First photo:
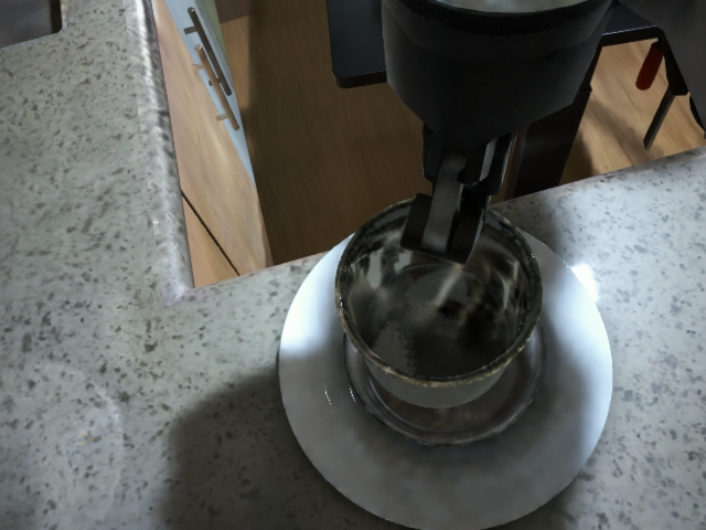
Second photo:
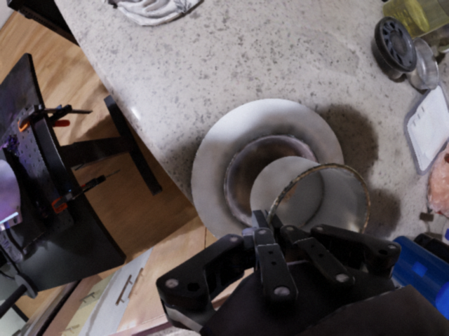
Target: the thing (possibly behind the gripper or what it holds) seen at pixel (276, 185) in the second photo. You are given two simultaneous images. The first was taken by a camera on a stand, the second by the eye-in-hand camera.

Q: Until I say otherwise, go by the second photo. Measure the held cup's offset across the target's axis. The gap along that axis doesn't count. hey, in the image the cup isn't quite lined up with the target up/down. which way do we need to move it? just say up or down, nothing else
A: up
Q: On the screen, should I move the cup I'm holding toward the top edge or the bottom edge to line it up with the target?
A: top
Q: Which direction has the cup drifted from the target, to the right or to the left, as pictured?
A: It has drifted to the right.
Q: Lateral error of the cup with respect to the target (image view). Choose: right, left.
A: Right
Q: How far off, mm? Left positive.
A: -5.3 mm
